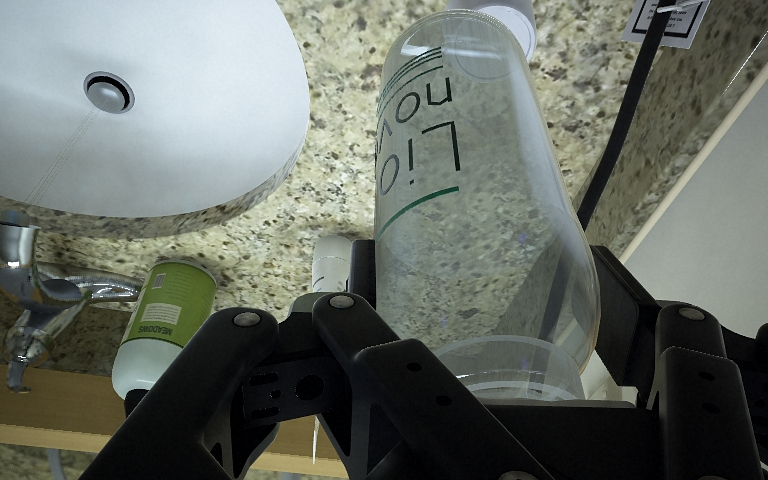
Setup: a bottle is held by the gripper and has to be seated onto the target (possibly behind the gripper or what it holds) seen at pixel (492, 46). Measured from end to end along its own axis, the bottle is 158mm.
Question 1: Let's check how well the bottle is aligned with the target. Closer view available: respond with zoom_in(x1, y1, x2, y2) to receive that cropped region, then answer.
zoom_in(270, 0, 630, 360)
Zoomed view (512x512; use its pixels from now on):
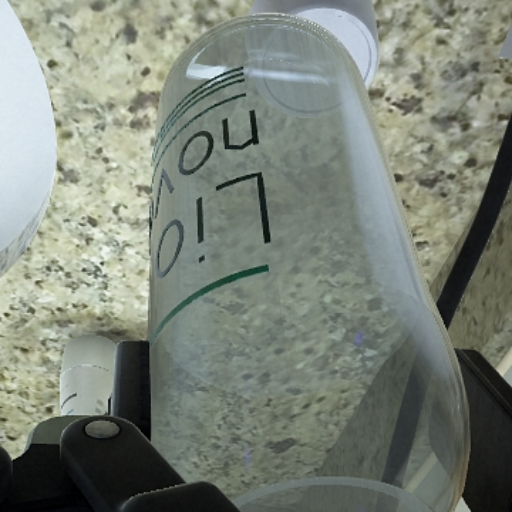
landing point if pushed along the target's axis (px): [258, 97]
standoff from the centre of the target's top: 3.7 mm
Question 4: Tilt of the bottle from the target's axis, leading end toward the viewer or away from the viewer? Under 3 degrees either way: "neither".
neither
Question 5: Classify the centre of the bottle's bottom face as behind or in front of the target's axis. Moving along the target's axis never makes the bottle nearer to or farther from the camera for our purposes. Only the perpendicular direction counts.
behind
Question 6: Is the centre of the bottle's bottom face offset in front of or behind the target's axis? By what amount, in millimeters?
behind, 5.9 mm
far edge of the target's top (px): [323, 118]
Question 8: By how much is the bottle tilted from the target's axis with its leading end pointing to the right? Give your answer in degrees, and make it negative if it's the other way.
-1
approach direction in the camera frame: [0.02, -0.73, 0.68]
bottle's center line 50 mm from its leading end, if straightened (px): [272, 220]
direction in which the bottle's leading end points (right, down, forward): [0.00, -0.74, 0.67]
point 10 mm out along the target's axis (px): [320, 85]
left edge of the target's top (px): [255, 78]
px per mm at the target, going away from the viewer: 3.4
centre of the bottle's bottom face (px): [259, 105]
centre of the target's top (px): [316, 65]
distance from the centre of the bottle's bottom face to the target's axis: 17.7 mm
